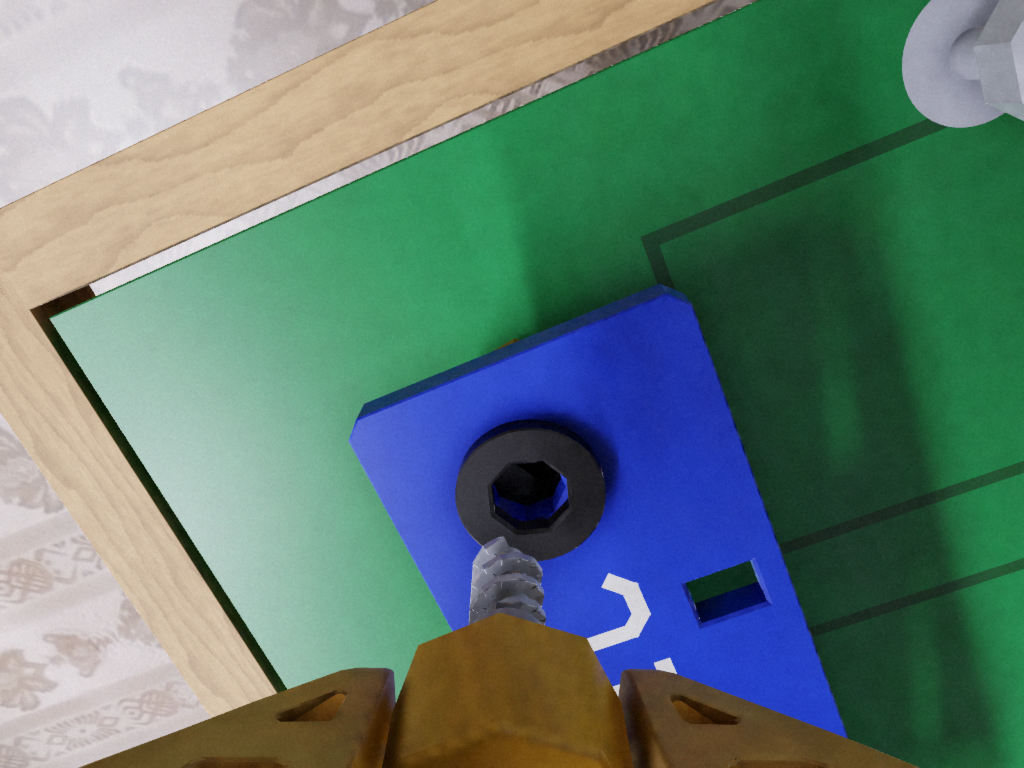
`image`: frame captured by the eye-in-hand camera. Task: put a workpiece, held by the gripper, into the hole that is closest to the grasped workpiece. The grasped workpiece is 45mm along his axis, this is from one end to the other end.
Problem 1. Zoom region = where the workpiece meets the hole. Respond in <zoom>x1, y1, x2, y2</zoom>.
<zoom>290, 358, 700, 768</zoom>
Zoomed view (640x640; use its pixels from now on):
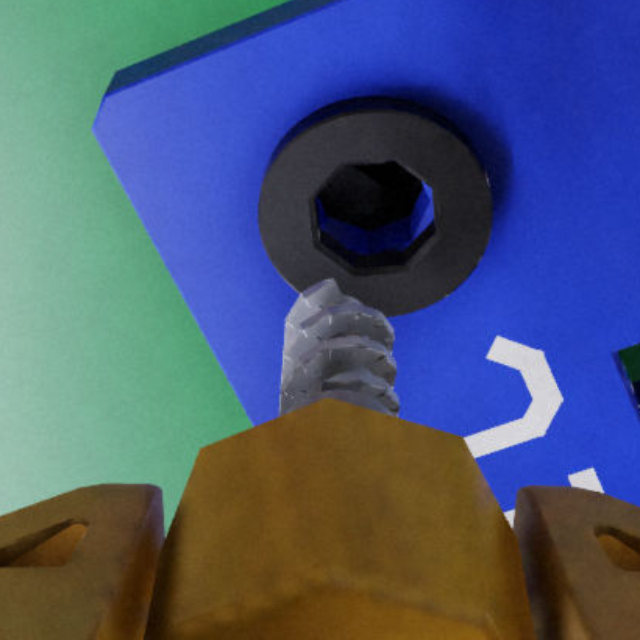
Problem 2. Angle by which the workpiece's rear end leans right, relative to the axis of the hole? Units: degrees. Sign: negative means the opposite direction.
0.9
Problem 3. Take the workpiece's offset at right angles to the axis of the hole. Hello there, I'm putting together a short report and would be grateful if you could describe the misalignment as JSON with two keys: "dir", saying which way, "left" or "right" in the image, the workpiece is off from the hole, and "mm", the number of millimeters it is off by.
{"dir": "left", "mm": 3.5}
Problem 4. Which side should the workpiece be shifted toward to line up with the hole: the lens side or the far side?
the lens side
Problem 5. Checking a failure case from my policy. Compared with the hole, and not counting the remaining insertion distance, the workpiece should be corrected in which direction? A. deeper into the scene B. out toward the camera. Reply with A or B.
B
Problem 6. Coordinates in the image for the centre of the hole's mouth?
(374, 218)
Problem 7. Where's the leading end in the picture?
(338, 320)
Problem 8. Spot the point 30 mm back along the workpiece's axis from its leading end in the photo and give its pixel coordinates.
(338, 558)
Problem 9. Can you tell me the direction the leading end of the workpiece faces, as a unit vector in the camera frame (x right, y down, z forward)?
[0.00, -0.35, 0.94]
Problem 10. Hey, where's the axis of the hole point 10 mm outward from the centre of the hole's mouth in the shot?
(376, 269)
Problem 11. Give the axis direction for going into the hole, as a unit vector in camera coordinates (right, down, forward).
[0.01, -0.34, 0.94]
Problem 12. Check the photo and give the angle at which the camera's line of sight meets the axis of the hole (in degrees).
28.5°
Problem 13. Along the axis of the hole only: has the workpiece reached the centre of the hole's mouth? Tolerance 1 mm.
No
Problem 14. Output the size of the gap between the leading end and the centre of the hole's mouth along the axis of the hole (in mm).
10.9 mm
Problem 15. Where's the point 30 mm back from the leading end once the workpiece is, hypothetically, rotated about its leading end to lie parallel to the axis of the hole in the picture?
(331, 555)
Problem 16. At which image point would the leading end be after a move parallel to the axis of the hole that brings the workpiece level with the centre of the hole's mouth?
(340, 260)
